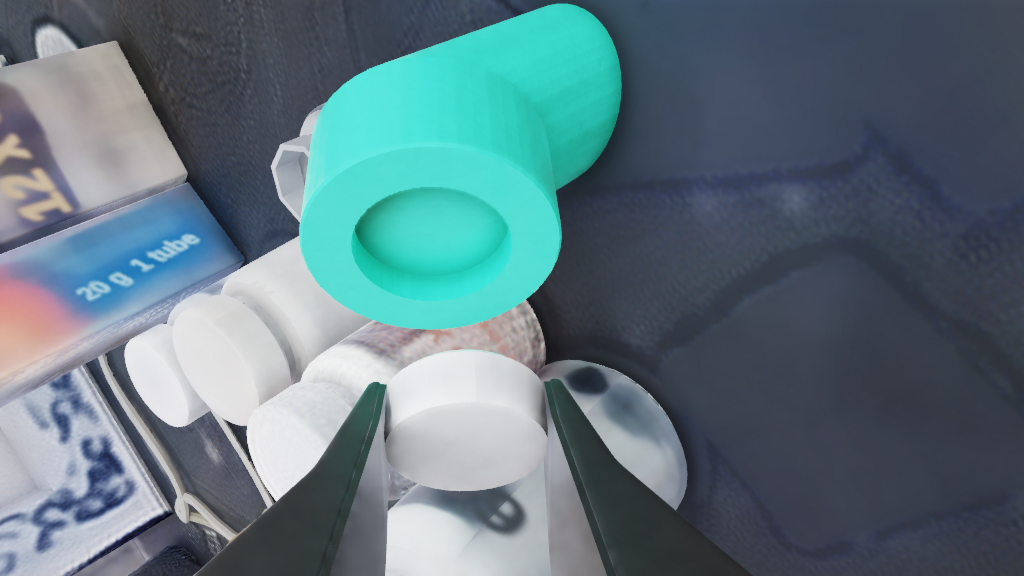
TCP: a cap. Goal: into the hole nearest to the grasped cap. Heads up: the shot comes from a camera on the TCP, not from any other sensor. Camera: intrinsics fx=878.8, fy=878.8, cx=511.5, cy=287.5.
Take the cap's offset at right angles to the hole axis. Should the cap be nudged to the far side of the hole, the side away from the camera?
No
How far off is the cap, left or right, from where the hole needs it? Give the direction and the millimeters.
5 mm right
